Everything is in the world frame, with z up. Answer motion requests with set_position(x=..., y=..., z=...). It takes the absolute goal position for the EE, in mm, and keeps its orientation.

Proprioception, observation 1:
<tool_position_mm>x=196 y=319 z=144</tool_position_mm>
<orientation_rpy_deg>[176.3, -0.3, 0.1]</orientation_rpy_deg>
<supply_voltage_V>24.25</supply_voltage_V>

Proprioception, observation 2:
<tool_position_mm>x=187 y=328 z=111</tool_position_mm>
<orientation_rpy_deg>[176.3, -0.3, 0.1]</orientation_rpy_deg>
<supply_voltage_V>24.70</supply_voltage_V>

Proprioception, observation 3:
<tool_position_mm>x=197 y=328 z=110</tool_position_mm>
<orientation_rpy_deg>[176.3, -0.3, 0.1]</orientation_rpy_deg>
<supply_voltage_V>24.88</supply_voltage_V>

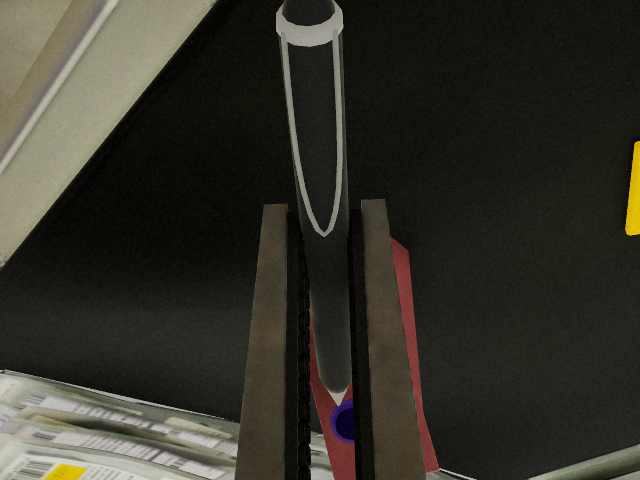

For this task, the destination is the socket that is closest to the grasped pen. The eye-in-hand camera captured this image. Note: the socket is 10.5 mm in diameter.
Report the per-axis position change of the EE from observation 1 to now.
x=1 y=9 z=-34
